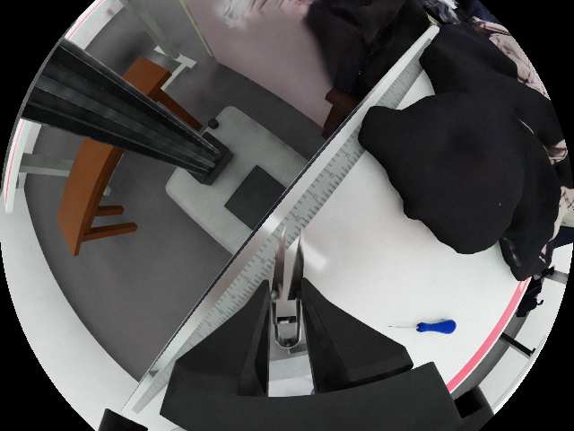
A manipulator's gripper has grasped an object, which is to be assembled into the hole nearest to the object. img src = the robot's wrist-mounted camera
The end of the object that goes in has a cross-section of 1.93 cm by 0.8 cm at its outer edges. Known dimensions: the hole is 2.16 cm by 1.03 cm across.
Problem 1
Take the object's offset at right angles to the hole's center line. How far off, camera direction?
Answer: 5 mm too far from the camera.
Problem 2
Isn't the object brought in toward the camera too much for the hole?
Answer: No
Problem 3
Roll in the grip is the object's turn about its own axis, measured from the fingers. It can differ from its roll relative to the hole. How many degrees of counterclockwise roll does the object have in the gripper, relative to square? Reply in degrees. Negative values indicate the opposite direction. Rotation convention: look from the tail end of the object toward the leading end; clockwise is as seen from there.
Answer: 0
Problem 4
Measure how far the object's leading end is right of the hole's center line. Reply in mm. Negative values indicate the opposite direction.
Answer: -9
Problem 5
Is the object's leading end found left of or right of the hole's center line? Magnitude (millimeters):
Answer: 9 mm left
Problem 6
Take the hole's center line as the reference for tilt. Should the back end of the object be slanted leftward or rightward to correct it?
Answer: It should be slanted leftward.
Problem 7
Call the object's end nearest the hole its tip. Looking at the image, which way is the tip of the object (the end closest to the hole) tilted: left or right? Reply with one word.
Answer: left
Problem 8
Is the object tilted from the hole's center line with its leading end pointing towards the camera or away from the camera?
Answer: Away
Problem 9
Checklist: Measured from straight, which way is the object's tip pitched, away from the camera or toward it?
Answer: The tip is pitched 25° away from the camera.
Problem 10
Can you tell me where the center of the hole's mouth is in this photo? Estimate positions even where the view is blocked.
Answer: [300, 347]
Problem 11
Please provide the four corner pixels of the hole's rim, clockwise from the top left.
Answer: [287, 346], [312, 341], [313, 348], [287, 354]
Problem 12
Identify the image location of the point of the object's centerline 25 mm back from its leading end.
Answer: [287, 329]
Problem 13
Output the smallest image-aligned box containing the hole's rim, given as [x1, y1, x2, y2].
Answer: [287, 341, 313, 354]
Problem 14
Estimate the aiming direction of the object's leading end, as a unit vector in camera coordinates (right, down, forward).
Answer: [0.00, 0.90, 0.43]
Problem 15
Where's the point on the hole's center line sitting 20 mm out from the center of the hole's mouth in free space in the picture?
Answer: [294, 330]
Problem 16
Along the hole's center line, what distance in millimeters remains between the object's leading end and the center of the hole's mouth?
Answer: 5 mm
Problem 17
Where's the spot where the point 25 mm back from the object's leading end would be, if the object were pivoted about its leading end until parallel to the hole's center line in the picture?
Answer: [279, 321]
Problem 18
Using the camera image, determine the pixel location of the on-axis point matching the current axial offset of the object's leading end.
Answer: [299, 344]
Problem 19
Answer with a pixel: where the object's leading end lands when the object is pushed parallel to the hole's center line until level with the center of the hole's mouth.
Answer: [289, 348]
